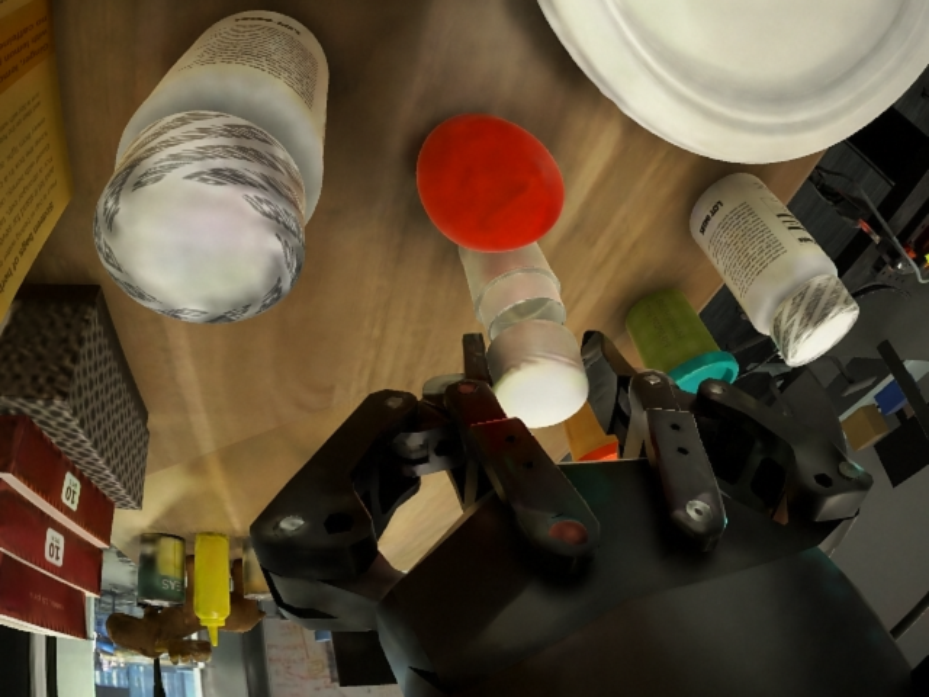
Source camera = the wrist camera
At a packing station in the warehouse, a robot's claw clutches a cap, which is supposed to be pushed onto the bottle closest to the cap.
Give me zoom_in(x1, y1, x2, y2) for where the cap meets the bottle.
zoom_in(390, 250, 600, 460)
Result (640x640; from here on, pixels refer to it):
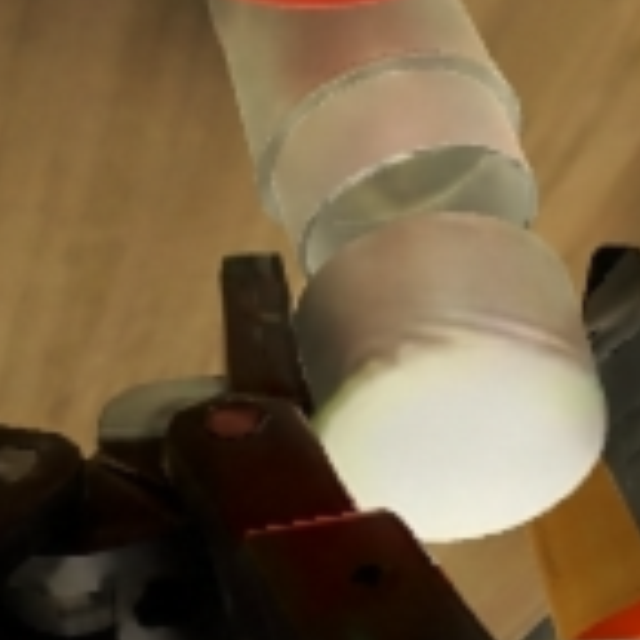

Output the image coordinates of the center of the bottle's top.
(420, 232)

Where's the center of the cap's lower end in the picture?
(433, 322)

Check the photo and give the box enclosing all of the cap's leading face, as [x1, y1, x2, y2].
[291, 212, 573, 420]

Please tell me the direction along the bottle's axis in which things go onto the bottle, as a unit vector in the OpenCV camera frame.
[-0.20, -0.79, 0.59]

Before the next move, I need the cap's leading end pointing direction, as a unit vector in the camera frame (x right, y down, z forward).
[-0.06, -0.68, 0.73]

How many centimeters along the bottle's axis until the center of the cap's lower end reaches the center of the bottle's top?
1.1 cm

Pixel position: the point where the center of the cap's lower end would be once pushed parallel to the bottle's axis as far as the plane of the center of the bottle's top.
(408, 252)

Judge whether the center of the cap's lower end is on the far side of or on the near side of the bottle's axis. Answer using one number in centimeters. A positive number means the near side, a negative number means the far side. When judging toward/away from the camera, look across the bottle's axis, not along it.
-0.3

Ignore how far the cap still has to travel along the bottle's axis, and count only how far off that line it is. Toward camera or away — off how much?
3 mm away from the camera.

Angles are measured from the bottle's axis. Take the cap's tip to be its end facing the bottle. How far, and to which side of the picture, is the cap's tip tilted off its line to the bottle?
5° to the right

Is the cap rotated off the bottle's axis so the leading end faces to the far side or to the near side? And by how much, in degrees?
Far side, 12°

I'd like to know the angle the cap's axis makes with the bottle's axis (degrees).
13°
